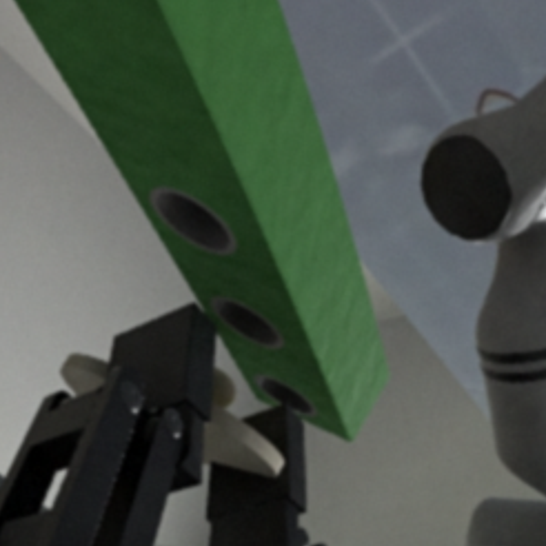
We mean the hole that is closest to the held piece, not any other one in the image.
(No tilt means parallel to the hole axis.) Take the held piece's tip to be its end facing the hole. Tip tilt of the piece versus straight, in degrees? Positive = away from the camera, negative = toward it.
+4°
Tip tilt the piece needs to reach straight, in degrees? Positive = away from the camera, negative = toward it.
-4°
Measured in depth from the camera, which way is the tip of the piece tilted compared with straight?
Away from the camera
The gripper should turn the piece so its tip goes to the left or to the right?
So the tip goes to the right.
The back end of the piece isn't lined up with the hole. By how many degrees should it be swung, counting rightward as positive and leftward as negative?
-4°
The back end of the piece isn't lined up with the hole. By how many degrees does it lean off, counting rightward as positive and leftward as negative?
+4°
